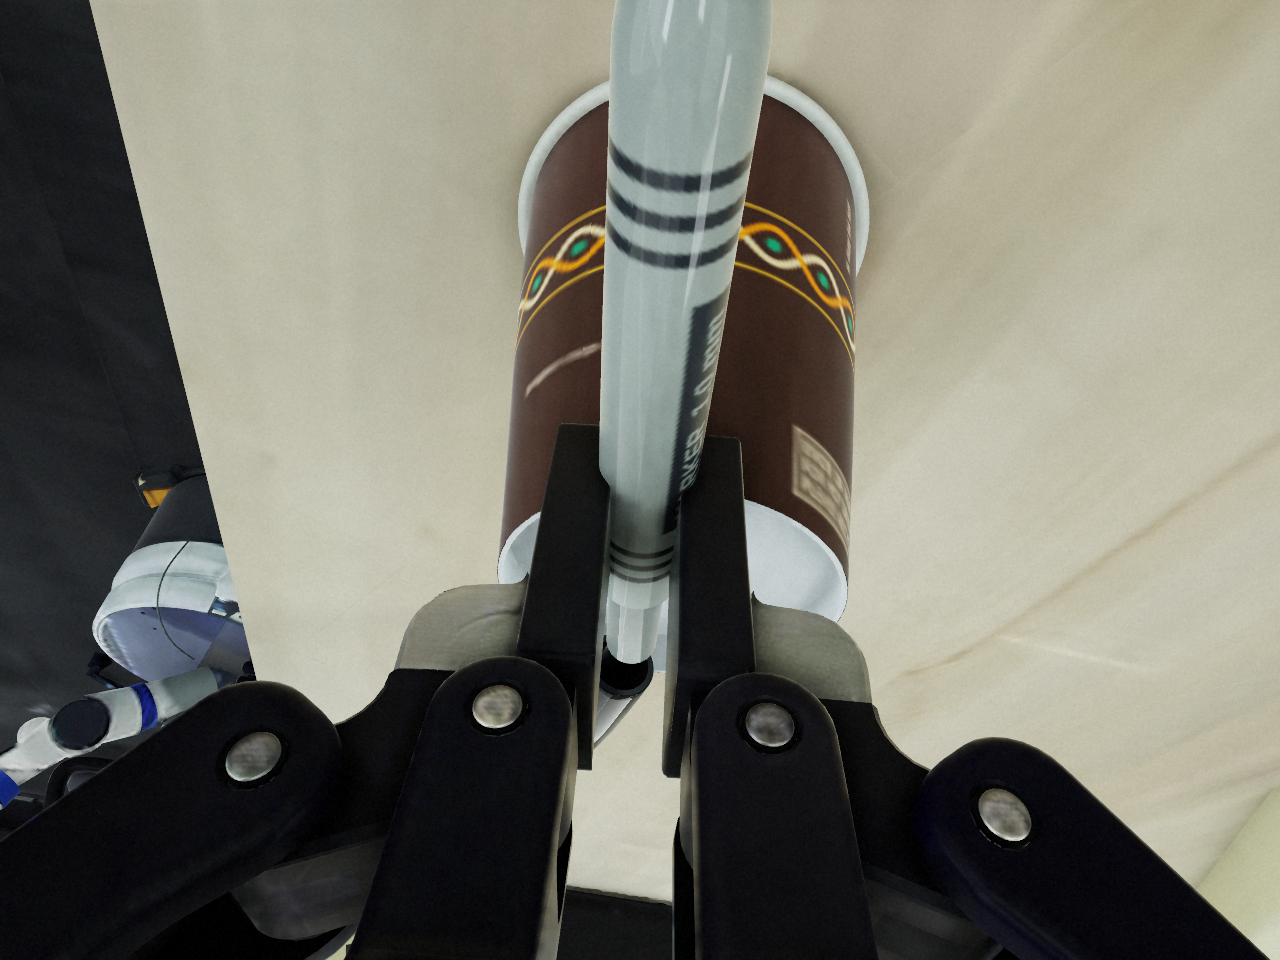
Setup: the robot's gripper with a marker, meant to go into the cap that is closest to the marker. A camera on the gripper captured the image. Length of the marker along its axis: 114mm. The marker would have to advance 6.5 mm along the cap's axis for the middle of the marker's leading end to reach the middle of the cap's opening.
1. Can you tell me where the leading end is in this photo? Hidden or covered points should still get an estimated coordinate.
(631, 639)

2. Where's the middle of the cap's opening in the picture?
(621, 663)

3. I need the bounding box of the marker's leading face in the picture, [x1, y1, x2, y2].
[606, 616, 656, 663]

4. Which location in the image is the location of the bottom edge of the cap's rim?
(621, 690)

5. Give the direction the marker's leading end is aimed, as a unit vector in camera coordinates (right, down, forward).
[-0.05, 0.56, 0.83]

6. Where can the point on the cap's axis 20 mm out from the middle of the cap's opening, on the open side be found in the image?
(656, 613)

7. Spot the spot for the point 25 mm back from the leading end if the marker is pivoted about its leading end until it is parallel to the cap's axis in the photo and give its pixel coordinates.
(678, 569)

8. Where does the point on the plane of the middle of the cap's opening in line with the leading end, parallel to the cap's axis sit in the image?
(621, 655)

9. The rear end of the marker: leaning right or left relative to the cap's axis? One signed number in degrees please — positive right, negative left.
-15

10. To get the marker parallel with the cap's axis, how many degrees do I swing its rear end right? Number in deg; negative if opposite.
15

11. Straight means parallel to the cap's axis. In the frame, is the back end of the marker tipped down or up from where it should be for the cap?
down

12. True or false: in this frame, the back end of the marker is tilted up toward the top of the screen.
False

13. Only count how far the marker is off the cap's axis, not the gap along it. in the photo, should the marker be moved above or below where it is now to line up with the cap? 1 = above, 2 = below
2

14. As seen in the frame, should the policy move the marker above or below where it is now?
Below

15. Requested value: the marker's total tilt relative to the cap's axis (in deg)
16
